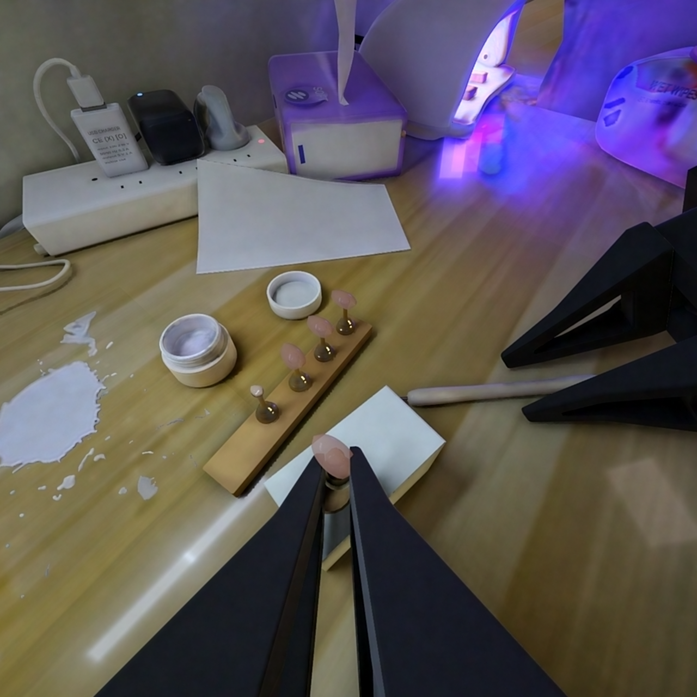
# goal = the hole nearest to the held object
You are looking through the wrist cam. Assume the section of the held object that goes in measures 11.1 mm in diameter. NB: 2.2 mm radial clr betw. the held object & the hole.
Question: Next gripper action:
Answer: Swing the held object's upper end 5° toward the top of the picture, pivoting on its lower end. Shift the held object 0.003 m left and 0.004 m toward the bottom of the picture. Then slide it straight in.
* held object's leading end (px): (338, 472)
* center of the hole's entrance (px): (329, 486)
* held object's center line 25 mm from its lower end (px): (335, 455)
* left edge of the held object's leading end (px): (321, 472)
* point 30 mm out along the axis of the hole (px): (324, 458)
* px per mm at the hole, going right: 2.9
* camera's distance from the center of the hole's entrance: 12.5 cm
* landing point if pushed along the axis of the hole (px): (338, 475)
